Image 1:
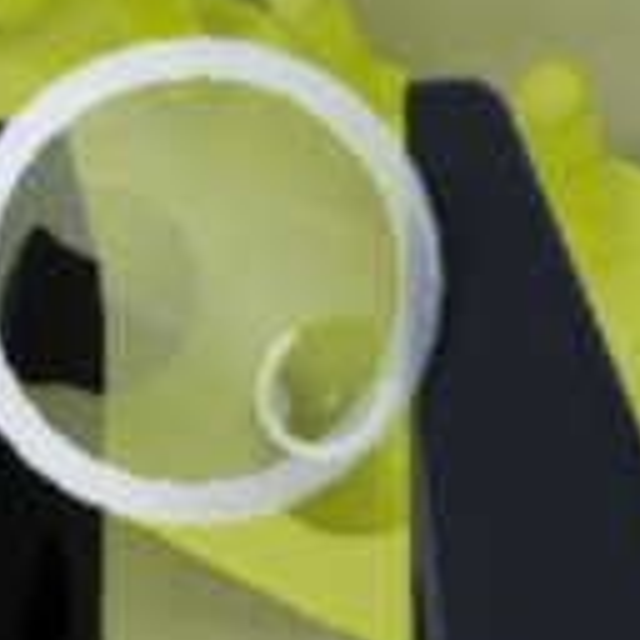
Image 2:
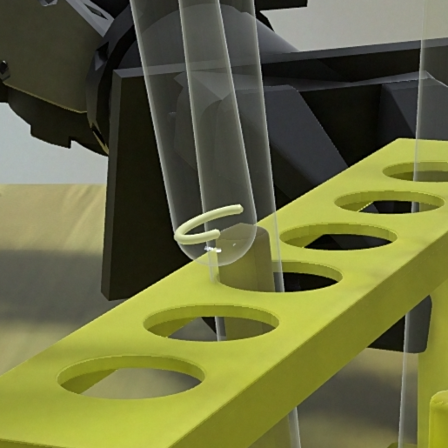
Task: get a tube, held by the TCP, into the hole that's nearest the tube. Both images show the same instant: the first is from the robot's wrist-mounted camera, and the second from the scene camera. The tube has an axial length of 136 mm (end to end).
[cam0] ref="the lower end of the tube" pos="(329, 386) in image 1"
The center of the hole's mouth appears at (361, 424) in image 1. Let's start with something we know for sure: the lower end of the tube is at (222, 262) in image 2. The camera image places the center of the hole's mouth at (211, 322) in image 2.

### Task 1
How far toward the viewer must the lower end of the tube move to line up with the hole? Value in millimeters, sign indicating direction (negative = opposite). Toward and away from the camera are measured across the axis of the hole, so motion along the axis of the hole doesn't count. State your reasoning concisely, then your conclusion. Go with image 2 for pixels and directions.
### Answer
Image 2: bottom at (222, 262), hole at (211, 322)
Image 1: bottom at (329, 386), hole at (361, 424)
Let g be the gap along the axis, d the offset away from image 2's camera, and s the offset to the right in image 2
s ≈ 1.9 mm
In image 2 it looks 10.1 mm out along the axis: 0.96 g + 0.28 d = 10.1
In image 1 it looks -0.1 mm across the axis (right is positive): -0.73 d + 0.68 s = -0.1
Solving: g = 10.0 mm, d = 1.9 mm
Answer: 1.9
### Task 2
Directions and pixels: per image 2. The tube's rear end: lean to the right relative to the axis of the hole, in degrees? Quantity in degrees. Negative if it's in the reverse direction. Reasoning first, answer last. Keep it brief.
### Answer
Bottom at (222, 262)
30 mm back along its center line: (191, 95)
If it were straight, that would be at (221, 86)
The difference has a component of 29.5 px to the left
At about 6.11 px/mm, that's 29.5 / 6.11 = 4.8 mm
Its rear end leans asin(4.8 / 30) = 9° that way, so its bottom points to the right
Answer: -9
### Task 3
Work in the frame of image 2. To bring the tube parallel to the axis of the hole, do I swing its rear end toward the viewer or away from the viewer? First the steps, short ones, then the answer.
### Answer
If it were straight, the tube would be seen about 75° from end-on
It's seen about 67° from end-on
Its rear end leans 75 - 67 = 8° toward the viewer, so its bottom points away from the viewer
Answer: Away
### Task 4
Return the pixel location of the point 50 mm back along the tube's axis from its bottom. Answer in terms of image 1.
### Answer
(309, 370)
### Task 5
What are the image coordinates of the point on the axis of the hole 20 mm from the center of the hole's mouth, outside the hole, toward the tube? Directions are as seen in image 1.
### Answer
(330, 386)
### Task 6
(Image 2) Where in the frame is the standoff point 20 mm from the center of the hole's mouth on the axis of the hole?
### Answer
(210, 206)
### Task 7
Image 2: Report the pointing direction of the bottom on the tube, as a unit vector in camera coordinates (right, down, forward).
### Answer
[0.19, 0.91, 0.36]
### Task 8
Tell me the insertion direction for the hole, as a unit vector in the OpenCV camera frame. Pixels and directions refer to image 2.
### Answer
[0.02, 0.97, 0.24]
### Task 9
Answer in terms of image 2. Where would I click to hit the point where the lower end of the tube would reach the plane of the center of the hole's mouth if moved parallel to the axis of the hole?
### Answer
(222, 319)
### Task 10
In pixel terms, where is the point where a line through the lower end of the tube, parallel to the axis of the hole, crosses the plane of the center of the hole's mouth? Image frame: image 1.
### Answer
(345, 405)
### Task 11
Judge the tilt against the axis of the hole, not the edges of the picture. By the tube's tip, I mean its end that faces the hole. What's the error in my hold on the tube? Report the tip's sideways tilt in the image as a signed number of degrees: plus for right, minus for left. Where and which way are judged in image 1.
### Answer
-7°
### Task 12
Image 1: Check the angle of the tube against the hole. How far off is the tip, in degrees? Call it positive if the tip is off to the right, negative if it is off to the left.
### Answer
-7°
